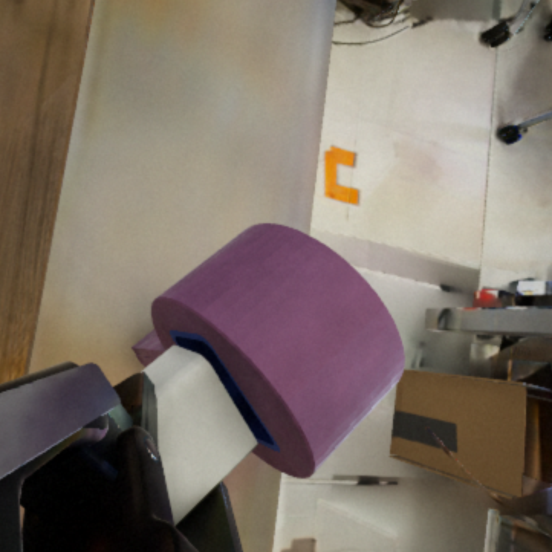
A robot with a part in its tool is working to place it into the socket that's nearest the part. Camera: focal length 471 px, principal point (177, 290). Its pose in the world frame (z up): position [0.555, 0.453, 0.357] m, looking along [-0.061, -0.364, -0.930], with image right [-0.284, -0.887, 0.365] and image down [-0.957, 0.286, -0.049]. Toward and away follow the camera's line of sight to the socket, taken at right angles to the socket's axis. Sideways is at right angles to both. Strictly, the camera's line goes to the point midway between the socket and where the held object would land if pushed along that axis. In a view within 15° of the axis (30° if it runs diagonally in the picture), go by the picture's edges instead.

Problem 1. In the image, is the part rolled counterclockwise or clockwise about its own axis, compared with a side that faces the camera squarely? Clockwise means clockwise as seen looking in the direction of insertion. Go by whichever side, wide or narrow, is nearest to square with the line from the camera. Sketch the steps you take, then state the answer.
Across its leading end, its midline runs from (187, 347) to (243, 435)
Square to the camera, that would run from (178, 349) to (256, 439)
So it's rolled about 31° clockwise
=> Clockwise
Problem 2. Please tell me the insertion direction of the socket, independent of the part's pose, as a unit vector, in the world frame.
[0.32, -0.95, 0.00]
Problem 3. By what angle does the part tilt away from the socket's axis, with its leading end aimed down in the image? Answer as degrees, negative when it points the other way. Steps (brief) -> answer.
Leading end at (216, 393)
20 mm back along its center line: (169, 435)
If it were straight, that would be at (169, 435)
The difference has a component of 0.4 px up in the image
At about 3.31 px/mm, that's 0.4 / 3.31 = 0.1 mm
Its tail end leans asin(0.1 / 20) = 0° that way
=> 0
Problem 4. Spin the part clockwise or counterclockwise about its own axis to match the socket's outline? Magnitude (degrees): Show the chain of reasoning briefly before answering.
Across its leading end, its midline runs from (187, 347) to (243, 435)
Matched to the socket, that would run from (184, 347) to (246, 437)
So it's rolled about 6° clockwise
=> Counterclockwise, 6 degrees
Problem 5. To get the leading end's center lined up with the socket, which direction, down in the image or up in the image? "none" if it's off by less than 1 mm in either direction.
none
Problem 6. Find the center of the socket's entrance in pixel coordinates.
(222, 389)
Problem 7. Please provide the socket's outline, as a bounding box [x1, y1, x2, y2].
[171, 335, 279, 448]
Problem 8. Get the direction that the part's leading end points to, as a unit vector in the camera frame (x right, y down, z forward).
[0.75, -0.58, 0.31]
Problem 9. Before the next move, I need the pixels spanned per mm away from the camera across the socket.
0.8
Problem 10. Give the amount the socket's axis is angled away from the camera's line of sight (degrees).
75 degrees
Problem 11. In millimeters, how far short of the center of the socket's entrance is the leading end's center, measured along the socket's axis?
2.4 mm
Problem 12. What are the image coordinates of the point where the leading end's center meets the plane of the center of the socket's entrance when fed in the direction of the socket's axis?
(221, 388)
